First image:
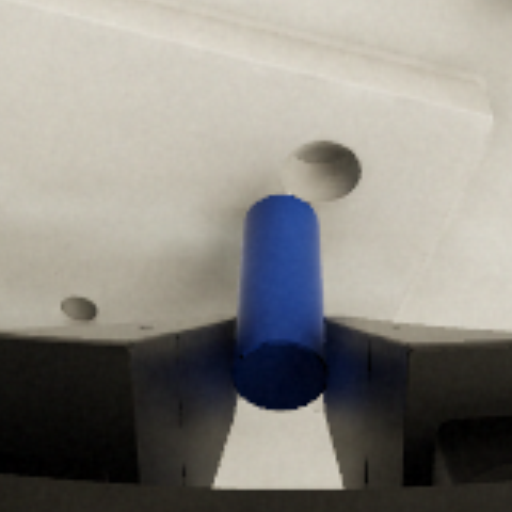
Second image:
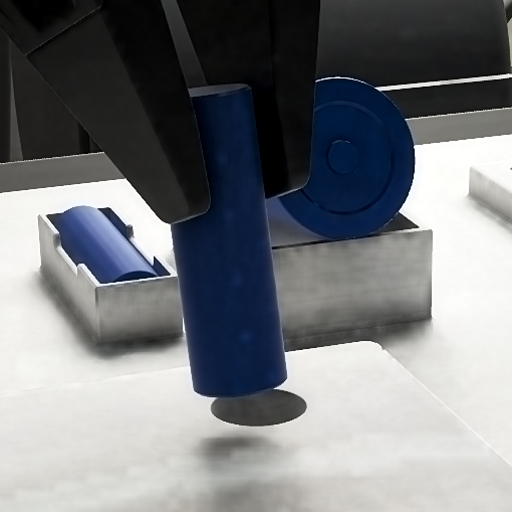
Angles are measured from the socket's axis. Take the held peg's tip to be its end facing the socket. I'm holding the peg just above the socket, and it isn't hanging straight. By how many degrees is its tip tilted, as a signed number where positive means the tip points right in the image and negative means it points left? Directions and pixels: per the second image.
6°

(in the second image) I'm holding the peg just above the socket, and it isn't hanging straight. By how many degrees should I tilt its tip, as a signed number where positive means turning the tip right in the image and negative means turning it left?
-6°

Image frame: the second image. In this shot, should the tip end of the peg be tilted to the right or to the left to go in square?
It should be tilted to the left.

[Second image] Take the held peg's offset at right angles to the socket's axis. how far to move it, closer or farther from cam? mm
farther, 11 mm

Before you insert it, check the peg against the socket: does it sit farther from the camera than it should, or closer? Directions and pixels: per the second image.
Closer

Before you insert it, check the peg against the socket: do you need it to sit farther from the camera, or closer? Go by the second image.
Farther

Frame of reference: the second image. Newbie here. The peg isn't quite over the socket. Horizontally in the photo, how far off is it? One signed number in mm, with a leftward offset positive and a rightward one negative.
+3 mm

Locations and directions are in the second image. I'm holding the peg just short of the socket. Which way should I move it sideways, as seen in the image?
Right.

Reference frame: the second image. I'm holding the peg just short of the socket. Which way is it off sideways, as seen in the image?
Left.

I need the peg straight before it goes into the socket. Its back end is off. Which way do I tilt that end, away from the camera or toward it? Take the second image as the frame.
Toward the camera.

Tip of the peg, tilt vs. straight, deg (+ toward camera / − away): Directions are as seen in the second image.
8°

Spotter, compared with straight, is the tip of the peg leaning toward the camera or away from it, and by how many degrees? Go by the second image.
Toward the camera, 8°
